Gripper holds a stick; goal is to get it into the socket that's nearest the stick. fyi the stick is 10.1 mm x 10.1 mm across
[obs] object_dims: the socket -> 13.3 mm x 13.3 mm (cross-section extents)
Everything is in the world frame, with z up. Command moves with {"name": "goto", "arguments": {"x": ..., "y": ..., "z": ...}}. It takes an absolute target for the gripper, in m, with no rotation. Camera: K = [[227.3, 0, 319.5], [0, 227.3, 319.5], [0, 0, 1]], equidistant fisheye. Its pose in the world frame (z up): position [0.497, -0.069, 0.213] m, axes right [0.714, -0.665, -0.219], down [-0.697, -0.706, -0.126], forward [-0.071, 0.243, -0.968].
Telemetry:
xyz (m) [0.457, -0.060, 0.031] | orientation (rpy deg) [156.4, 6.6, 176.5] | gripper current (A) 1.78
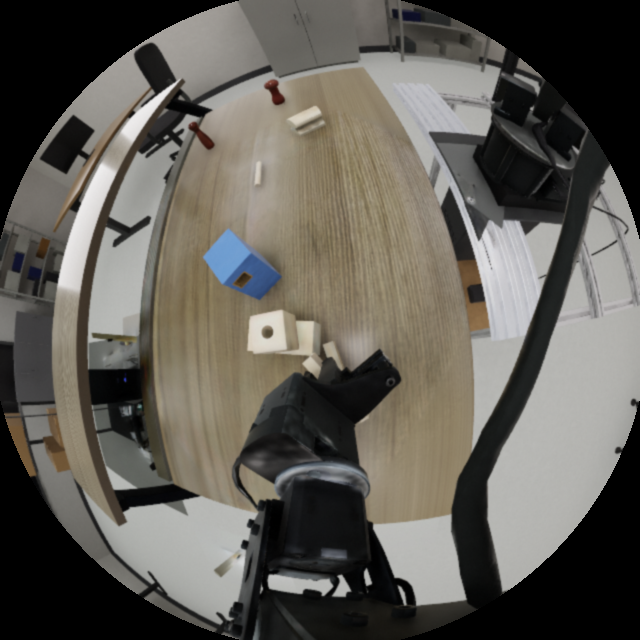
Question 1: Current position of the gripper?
[0.457, -0.060, 0.031]
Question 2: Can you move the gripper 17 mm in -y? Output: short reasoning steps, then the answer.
Now at [0.457, -0.060, 0.031]
Move by [0.000, -0.017, 0.000]
x: 0.457 + 0.000 = 0.457
y: -0.060 - 0.017 = -0.077
z: 0.031 + 0.000 = 0.031
Answer: {"name": "goto", "arguments": {"x": 0.457, "y": -0.077, "z": 0.031}}
